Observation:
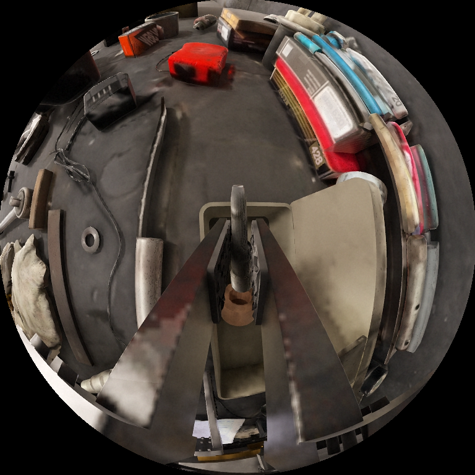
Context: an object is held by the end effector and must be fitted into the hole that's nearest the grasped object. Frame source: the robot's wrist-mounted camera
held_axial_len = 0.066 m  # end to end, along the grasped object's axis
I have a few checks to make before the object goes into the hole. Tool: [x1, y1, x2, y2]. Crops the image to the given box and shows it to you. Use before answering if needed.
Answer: [180, 220, 300, 340]
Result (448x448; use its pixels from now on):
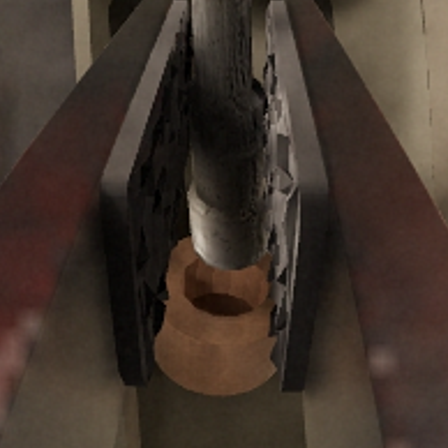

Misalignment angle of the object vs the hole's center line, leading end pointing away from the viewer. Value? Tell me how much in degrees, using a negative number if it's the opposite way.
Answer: 7

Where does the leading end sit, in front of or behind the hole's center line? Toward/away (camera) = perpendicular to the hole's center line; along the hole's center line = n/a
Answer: in front

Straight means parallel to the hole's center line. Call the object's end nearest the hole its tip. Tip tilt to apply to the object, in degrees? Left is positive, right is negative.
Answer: +5°

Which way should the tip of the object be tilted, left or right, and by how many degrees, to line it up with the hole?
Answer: Left, 5 degrees

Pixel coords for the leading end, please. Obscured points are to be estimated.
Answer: (230, 242)

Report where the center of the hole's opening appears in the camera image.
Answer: (224, 283)

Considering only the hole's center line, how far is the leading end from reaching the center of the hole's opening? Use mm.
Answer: 16.0 mm

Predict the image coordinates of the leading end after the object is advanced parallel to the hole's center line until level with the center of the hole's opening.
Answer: (224, 296)

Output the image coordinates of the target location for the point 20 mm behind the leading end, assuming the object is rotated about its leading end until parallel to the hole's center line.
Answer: (240, 156)
